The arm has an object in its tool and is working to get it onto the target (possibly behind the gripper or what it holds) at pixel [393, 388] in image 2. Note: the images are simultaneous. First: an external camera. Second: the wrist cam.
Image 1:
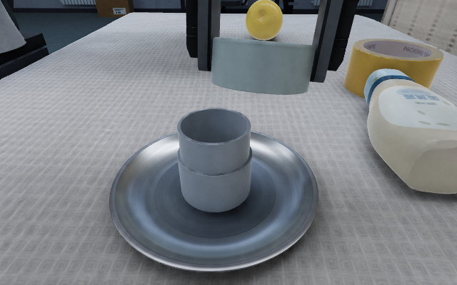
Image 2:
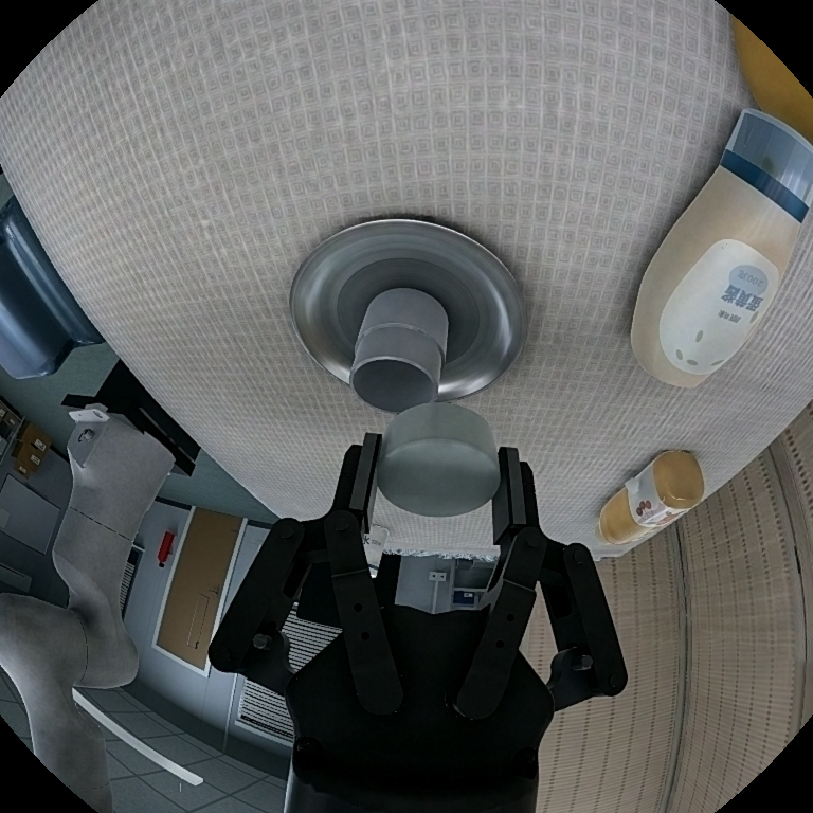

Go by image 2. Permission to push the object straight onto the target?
Not yet. Swing the object's back end 14 degrees farther from the camera, pivoting on its leading end. Move the object 2.55 cm left and 0.16 cm closer to the camera. Then guide it straight on.
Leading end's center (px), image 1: (258, 85)
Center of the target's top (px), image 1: (214, 124)
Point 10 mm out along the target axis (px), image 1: (213, 109)
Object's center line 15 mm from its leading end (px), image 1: (262, 55)
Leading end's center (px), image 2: (439, 446)
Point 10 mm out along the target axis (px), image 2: (389, 404)
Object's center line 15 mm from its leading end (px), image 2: (438, 471)
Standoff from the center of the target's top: 2.81 cm
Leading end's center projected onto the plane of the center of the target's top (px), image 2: (443, 397)
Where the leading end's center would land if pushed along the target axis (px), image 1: (255, 129)
